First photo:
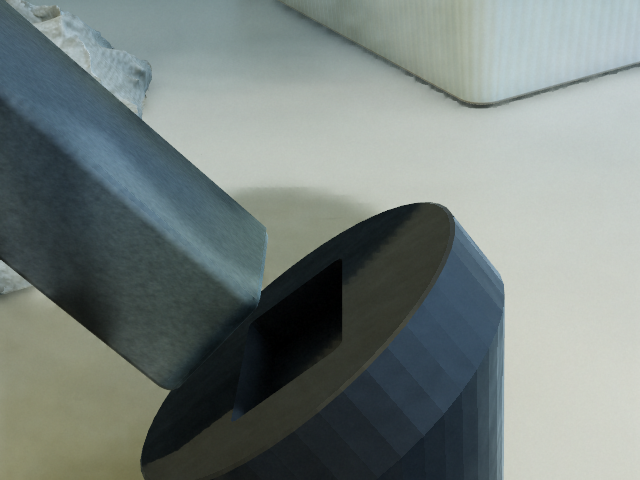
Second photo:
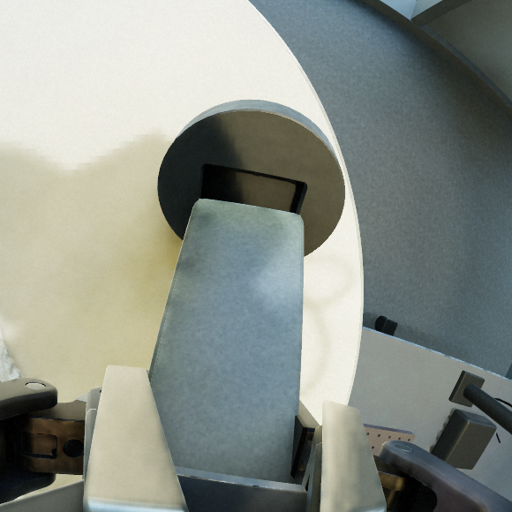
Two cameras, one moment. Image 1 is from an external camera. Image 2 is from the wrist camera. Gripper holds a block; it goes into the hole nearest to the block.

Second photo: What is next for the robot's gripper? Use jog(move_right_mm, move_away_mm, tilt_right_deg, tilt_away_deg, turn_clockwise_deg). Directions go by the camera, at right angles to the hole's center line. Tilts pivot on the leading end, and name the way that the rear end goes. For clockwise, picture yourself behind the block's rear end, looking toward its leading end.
jog(-0.2, -7.8, 1, -8, 1)
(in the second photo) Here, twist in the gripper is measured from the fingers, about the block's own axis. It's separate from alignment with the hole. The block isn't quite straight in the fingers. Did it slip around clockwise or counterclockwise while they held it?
It slipped around counterclockwise, 2.8 degrees.
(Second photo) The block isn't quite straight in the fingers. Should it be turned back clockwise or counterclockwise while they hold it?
It should be turned back clockwise, 2.8 degrees.
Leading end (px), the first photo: [227, 310]
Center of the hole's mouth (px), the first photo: [290, 333]
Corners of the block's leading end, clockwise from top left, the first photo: [273, 236], [262, 307], [173, 397], [198, 313]
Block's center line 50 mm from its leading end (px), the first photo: [57, 169]
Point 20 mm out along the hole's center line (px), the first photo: [235, 271]
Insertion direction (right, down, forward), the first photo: [0.62, 0.74, 0.26]
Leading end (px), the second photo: [247, 226]
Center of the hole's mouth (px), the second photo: [250, 198]
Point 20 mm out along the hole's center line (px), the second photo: [247, 219]
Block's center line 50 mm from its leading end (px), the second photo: [234, 310]
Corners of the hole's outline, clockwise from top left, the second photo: [201, 163], [309, 183], [293, 232], [196, 215]
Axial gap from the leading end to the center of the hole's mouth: 13.8 mm
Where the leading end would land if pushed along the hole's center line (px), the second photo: [248, 211]
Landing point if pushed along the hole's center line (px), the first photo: [265, 352]
